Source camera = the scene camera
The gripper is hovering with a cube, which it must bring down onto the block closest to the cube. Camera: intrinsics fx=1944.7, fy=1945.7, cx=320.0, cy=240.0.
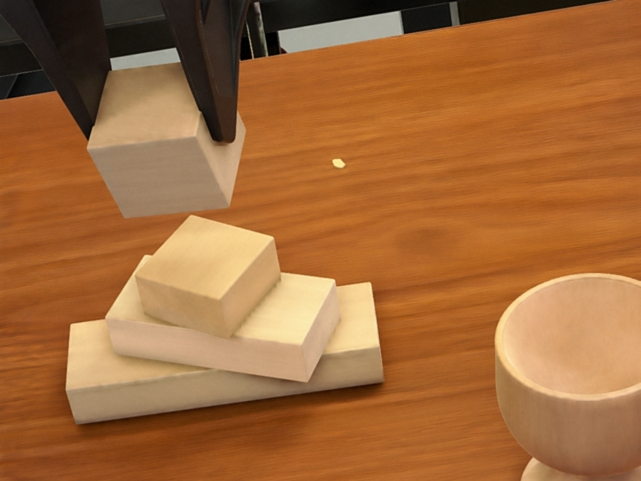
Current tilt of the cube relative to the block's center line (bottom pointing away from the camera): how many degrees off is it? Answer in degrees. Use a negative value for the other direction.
+7

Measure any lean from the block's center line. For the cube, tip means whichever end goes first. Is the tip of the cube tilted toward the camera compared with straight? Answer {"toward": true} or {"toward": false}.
{"toward": false}

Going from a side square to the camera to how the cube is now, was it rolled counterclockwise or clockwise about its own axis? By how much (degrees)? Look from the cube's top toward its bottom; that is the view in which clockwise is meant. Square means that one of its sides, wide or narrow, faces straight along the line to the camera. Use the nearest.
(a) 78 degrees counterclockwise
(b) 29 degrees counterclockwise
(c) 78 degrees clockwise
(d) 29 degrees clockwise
d

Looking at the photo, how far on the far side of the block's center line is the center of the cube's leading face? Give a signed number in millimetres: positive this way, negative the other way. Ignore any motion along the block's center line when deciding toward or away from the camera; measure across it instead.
-0.6

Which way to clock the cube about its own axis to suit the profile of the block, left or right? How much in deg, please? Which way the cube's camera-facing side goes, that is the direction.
21 degrees left

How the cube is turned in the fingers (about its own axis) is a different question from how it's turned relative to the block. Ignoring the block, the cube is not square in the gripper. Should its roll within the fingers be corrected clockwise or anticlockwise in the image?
Anticlockwise

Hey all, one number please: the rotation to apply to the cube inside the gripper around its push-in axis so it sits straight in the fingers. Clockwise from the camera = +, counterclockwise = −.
-2°

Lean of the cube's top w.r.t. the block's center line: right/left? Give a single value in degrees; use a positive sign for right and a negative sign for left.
-10

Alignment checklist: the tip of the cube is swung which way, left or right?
right

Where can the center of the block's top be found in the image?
(204, 255)

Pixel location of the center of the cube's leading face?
(186, 174)

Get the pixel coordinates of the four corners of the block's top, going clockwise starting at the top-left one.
(190, 213), (275, 235), (218, 299), (132, 274)

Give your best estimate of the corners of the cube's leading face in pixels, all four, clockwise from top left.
(144, 141), (247, 130), (230, 209), (124, 219)

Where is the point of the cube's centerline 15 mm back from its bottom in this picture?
(167, 136)

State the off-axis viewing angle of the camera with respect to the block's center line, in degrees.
52

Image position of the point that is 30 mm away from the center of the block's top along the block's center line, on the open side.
(185, 168)

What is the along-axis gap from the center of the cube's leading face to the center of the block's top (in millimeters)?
28.5

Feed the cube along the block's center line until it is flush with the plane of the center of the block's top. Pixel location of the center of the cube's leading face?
(204, 256)
